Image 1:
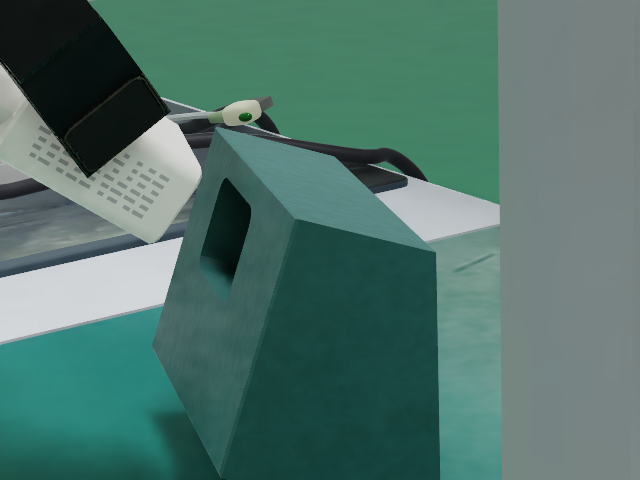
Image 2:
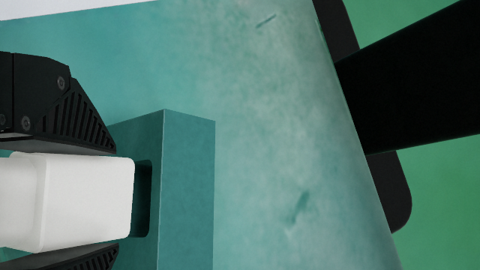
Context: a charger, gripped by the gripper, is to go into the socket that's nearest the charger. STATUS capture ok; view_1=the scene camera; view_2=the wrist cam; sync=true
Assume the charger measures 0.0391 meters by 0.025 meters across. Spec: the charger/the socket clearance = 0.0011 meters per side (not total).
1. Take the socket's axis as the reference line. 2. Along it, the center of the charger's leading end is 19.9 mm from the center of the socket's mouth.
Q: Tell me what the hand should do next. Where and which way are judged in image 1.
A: Swing the charger's tail end 15 deg down in the image and 10 deg away from the camera, pivoting on its leading end. Twist it 8 deg counterclockwise, as seen from its tail end. Shift the charger 10.6 mm down in the image and 2.7 mm away from the camera. Then slide it straight in.

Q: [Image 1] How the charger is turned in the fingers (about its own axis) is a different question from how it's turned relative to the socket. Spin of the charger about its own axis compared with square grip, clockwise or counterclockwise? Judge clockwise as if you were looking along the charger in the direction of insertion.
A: Clockwise

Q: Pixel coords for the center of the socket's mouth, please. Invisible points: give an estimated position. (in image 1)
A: (224, 238)

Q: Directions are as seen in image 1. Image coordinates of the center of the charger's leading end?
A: (166, 184)

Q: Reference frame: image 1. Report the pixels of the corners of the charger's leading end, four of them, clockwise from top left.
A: (178, 121), (207, 175), (154, 251), (127, 193)

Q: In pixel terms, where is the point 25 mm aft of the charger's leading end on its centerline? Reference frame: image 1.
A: (90, 140)

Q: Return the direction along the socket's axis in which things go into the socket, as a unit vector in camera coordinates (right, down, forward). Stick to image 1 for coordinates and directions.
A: [0.93, 0.22, 0.29]

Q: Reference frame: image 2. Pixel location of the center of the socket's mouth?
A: (136, 198)

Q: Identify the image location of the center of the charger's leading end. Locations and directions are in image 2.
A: (114, 196)

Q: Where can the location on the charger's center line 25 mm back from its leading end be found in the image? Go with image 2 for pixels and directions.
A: (75, 198)

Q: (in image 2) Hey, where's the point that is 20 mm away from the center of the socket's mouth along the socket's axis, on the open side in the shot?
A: (102, 196)

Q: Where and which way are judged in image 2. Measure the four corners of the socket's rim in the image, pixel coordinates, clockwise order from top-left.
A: (124, 163), (152, 158), (148, 237), (120, 237)

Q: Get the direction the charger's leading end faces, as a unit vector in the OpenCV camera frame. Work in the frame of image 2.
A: [0.45, 0.08, 0.89]

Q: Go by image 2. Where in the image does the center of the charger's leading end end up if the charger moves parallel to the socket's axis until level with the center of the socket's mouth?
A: (147, 198)

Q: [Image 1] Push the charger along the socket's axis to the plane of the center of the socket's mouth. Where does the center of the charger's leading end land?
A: (236, 201)

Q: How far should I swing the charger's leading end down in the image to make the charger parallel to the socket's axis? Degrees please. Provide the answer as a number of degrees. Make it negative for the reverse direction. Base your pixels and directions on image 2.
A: 5
